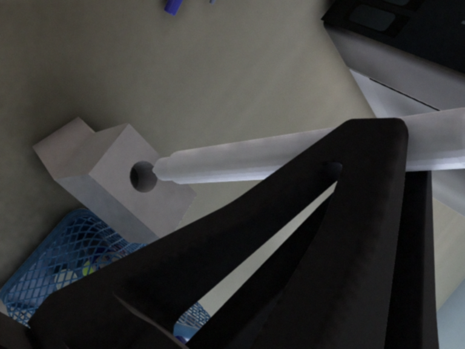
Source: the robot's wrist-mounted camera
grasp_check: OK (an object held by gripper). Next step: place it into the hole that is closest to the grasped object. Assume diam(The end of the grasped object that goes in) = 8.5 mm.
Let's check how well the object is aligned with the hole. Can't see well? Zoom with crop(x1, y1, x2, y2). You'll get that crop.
crop(50, 90, 210, 250)
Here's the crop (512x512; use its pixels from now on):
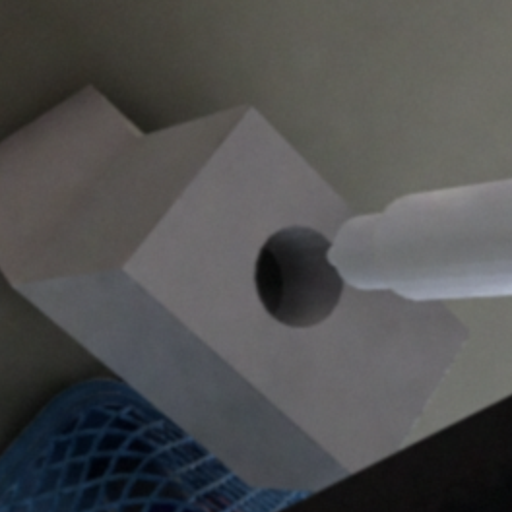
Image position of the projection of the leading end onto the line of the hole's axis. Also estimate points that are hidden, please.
[358, 269]
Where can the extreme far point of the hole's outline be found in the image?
[342, 270]
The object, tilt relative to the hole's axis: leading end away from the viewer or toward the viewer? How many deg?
Away, 2°
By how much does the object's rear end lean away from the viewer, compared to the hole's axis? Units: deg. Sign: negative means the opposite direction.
-2
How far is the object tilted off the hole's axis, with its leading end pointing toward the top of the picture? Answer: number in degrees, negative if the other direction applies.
1
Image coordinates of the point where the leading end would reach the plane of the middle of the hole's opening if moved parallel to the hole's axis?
[273, 264]
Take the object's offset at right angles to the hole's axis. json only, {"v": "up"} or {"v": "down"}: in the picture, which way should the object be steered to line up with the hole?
{"v": "down"}
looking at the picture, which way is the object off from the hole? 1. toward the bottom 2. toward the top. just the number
2
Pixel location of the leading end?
[331, 256]
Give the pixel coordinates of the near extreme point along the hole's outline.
[254, 283]
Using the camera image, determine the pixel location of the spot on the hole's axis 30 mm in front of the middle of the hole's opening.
[443, 258]
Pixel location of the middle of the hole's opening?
[300, 276]
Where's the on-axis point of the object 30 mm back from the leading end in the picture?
[483, 240]
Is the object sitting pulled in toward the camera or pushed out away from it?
Pulled in toward the camera, 3.6 mm.
